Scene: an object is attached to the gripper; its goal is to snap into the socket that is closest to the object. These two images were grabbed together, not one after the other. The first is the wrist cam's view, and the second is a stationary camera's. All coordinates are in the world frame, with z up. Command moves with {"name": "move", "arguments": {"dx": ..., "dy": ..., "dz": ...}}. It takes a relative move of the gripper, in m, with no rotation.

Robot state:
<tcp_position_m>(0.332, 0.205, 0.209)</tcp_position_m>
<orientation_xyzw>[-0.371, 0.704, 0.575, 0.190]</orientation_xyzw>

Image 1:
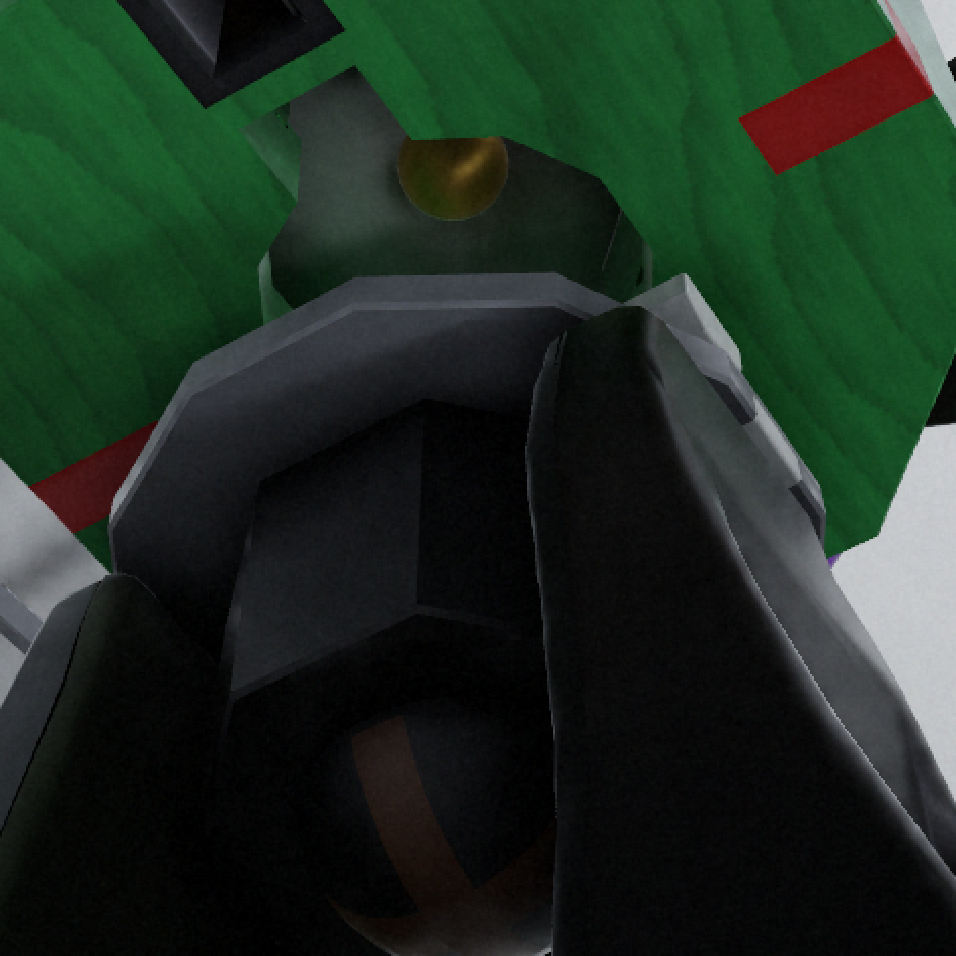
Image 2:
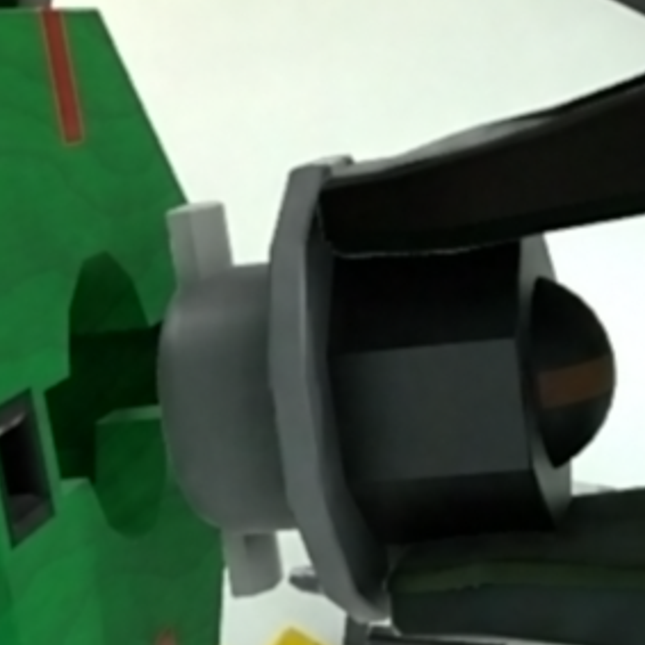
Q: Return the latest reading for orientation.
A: [-0.371, 0.704, 0.575, 0.190]
